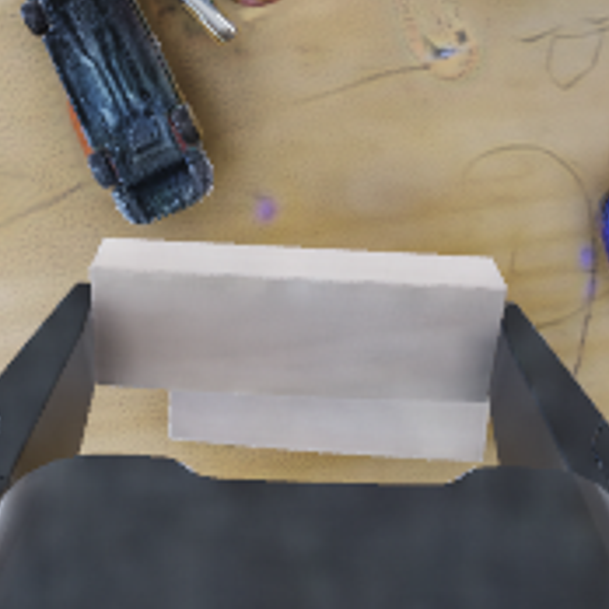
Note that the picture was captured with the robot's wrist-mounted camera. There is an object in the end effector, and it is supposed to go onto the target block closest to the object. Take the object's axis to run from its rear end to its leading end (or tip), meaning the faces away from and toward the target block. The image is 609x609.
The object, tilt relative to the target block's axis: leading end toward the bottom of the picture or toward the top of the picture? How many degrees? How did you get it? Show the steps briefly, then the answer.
Leading end at (295, 305)
10 mm back along its center line: (296, 329)
If it were straight, that would be at (292, 316)
The difference has a component of 13.6 px toward the bottom of the picture
At about 5.24 px/mm, that's 13.6 / 5.24 = 2.6 mm
Its rear end leans asin(2.6 / 10) = 15° that way, so its leading end points toward the top of the picture
Answer: 15 degrees up
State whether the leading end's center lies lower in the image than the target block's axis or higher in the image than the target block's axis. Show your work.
Leading end at (295, 305), target block at (329, 404)
Gap along the axis ≈ 26.8 mm
Pushed straight on, it lands at (302, 281)
Its miss has a component of 123.6 px toward the top of the picture
Scale that way ≈ 4.24 px/mm
Offset = 123.6 / 4.24 = 29.2 mm
Answer: Higher
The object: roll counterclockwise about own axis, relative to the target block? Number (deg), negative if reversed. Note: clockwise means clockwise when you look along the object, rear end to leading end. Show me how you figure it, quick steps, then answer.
Across its leading end, its midline runs from (105, 295) to (482, 313)
Matched to the target block, that would run from (105, 294) to (482, 313)
So it's rolled about 0°
Answer: 0
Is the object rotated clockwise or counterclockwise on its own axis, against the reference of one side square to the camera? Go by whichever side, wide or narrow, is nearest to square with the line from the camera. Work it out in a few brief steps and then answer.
Across its leading end, its midline runs from (105, 295) to (482, 313)
Square to the camera, that would run from (106, 309) to (484, 299)
So it's rolled about 5° clockwise
Answer: Clockwise
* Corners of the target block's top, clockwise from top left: (170, 339), (496, 363), (484, 465), (167, 441)
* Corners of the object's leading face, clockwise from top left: (104, 235), (491, 256), (473, 367), (107, 350)
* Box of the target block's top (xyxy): [167, 339, 496, 465]
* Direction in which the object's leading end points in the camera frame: [-0.05, -0.39, 0.92]
